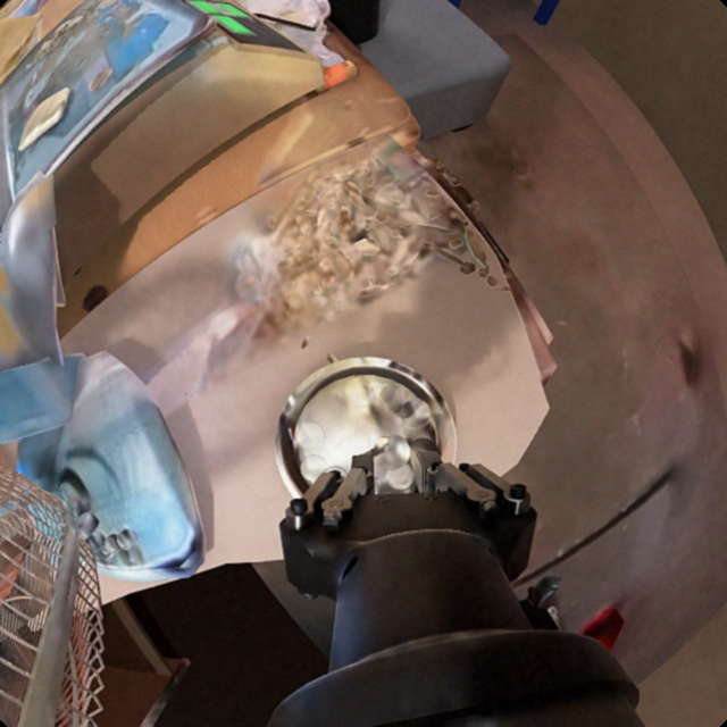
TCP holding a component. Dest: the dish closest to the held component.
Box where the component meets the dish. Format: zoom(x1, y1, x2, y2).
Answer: zoom(200, 260, 560, 620)
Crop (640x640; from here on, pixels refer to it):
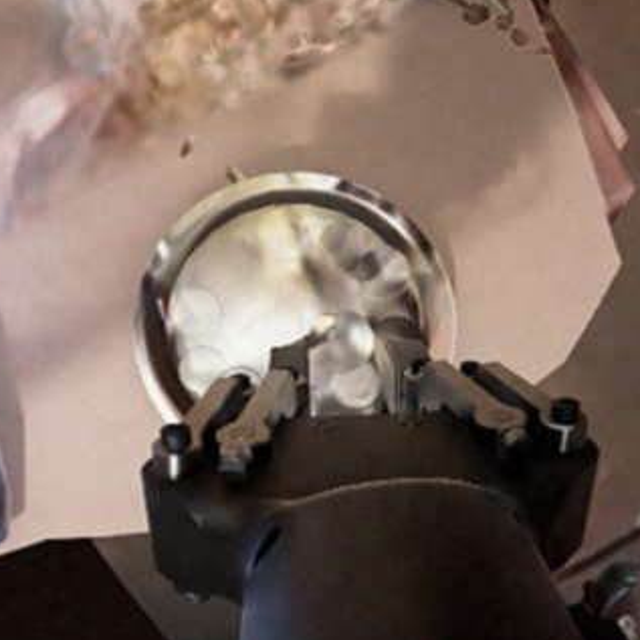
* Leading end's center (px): (340, 341)
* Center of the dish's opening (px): (295, 337)
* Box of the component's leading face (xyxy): [307, 309, 373, 372]
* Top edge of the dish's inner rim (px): (295, 183)
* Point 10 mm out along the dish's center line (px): (295, 343)
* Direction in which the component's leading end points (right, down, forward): [0.00, -0.06, 1.00]
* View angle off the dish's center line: 15 degrees

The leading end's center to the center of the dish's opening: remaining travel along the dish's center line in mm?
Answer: Hard to tell from nearly end-on: about 33 to 62 mm. A side view would settle it.
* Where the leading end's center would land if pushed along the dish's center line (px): (331, 312)

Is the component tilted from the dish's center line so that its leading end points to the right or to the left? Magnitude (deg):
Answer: Unclear from this view: probably between 23 degrees left and 11 degrees right. I'd look again from closer, or from another side.

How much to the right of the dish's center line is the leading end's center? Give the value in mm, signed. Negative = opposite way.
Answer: 16.4

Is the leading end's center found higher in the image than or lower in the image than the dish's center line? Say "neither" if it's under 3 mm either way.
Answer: Higher

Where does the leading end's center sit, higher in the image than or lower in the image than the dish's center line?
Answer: Higher

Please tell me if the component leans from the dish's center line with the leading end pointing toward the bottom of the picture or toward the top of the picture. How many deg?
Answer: Hard to tell from this view: probably between 9 degrees up and 25 degrees down. I'd look again from closer, or from another side.
